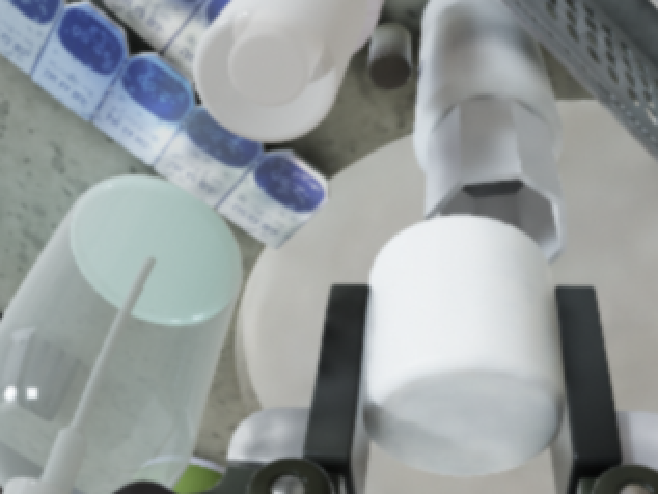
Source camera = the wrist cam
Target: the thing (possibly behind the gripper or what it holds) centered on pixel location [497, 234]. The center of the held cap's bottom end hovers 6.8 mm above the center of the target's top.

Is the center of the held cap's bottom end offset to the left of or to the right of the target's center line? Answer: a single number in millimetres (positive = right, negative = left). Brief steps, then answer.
Leading end at (460, 279), target at (497, 234)
Gap along the axis ≈ 6.8 mm
Pushed straight on, it lands at (460, 257)
Its miss has a component of 38.4 px left
Scale that way ≈ 5.12 px/mm
Offset = 38.4 / 5.12 = 7.5 mm
So: -7.5

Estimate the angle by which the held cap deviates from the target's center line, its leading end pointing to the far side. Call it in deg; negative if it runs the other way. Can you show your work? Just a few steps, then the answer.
Leading end at (460, 279)
30 mm back along its center line: (463, 406)
If it were straight, that would be at (462, 398)
The difference has a component of 9.0 px to the far side
At about 4.02 px/mm, that's 9.0 / 4.02 = 2.2 mm
Its back end leans asin(2.2 / 30) = 4° that way, so its leading end points to the near side
So: -4

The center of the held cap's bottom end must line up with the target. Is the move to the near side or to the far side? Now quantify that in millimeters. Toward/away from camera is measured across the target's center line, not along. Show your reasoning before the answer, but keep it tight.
Leading end at (460, 279), target at (497, 234)
Gap along the axis ≈ 6.8 mm
Pushed straight on, it lands at (460, 257)
Its miss has a component of 21.7 px to the far side
Scale that way ≈ 4.07 px/mm
Offset = 21.7 / 4.07 = 5.3 mm
So: 5.3 mm to the near side
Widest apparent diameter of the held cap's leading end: 178 px
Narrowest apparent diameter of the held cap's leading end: 127 px
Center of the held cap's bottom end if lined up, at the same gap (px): (499, 255)
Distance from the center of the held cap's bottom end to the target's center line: 9.2 mm
